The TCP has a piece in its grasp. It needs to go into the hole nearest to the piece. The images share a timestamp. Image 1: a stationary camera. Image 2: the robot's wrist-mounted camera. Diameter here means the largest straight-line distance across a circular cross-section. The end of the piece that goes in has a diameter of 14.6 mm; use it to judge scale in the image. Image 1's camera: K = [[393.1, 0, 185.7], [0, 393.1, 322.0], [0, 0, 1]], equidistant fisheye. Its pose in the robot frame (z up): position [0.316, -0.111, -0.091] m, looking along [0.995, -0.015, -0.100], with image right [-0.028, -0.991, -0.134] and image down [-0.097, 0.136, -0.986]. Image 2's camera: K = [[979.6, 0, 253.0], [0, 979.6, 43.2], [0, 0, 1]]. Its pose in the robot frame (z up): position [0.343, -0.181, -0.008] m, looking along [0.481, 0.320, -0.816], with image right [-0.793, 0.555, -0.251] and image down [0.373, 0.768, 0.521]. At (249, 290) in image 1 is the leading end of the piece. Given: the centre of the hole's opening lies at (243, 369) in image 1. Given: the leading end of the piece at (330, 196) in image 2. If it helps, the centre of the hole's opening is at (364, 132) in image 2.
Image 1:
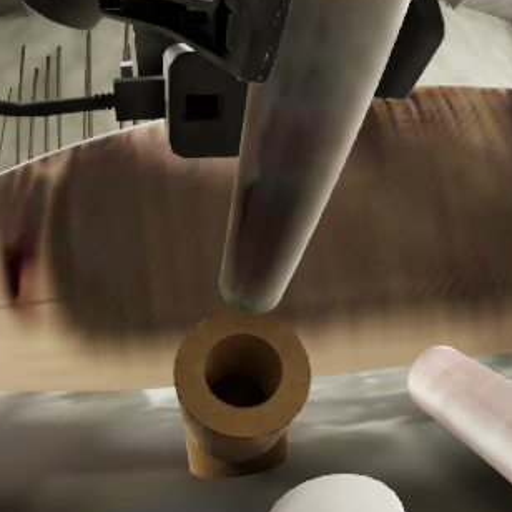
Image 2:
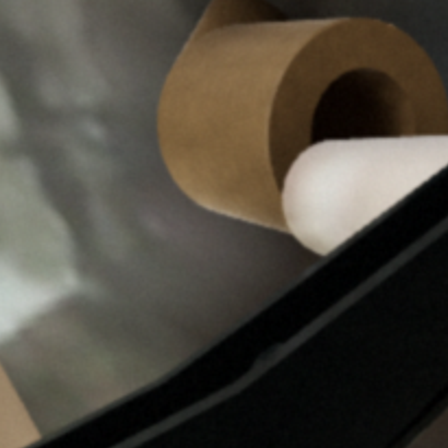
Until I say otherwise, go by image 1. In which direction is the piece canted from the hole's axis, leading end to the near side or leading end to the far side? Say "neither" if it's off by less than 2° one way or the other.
near side
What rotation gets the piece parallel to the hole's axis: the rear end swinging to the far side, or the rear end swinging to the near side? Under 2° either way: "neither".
near side
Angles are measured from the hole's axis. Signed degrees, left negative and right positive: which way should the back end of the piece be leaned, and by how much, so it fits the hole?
-6°
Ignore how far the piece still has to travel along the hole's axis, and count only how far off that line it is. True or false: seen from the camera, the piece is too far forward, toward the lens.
False
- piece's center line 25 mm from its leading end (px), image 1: (278, 197)
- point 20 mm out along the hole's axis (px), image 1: (252, 324)
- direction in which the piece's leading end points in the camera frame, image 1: [-0.07, 0.53, 0.84]
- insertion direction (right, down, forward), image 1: [0.05, 0.48, 0.87]
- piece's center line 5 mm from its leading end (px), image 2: (352, 199)
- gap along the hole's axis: 10 mm
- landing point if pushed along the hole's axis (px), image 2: (285, 187)
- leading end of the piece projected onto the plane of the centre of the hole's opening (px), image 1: (245, 313)
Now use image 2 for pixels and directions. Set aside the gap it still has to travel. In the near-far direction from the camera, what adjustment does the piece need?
Move it farther from the camera.
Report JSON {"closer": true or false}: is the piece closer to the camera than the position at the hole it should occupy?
{"closer": true}
